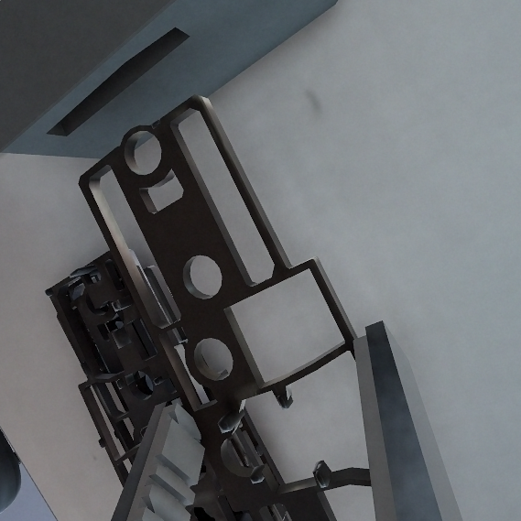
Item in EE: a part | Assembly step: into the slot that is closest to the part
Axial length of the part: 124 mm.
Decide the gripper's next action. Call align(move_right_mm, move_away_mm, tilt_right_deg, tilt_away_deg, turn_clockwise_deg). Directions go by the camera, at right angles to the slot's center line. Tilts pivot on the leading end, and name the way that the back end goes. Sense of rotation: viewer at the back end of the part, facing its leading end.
align(0.3, -0.2, 0, 0, 0)
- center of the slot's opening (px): (112, 86)
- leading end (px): (132, 131)
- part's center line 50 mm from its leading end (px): (228, 329)
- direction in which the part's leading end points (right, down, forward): [-0.44, -0.89, 0.07]
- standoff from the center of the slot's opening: 12 mm
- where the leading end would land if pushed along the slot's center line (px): (111, 87)
